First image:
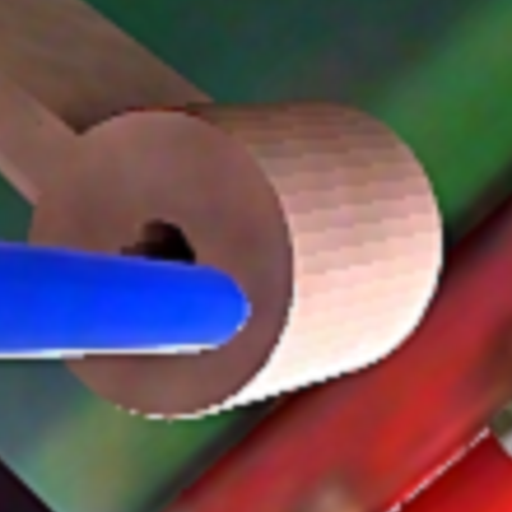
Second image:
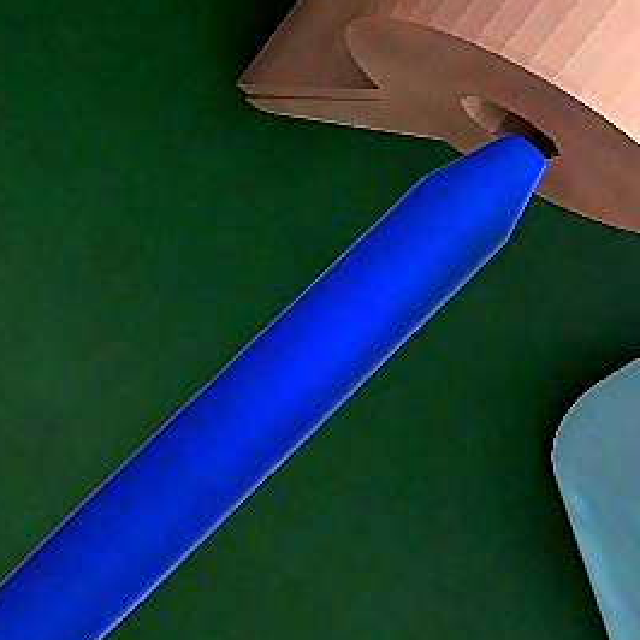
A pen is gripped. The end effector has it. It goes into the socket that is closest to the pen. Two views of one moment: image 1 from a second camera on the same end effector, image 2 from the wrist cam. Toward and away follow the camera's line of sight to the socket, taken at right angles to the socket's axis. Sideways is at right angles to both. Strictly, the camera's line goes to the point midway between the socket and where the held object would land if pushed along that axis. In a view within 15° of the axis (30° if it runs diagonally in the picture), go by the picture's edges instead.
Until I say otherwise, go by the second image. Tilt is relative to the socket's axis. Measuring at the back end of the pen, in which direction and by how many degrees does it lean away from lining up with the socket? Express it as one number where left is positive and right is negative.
+7°
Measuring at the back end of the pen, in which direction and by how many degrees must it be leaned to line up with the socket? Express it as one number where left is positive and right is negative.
-7°
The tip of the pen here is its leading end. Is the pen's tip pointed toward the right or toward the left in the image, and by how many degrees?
Toward the right, 7°
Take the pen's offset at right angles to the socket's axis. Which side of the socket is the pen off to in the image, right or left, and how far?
Right, 1.7 mm
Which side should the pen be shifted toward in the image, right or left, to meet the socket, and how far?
Left, 1.7 mm
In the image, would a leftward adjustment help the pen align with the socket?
Yes
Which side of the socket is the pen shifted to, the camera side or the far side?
The camera side, 9.2 mm.
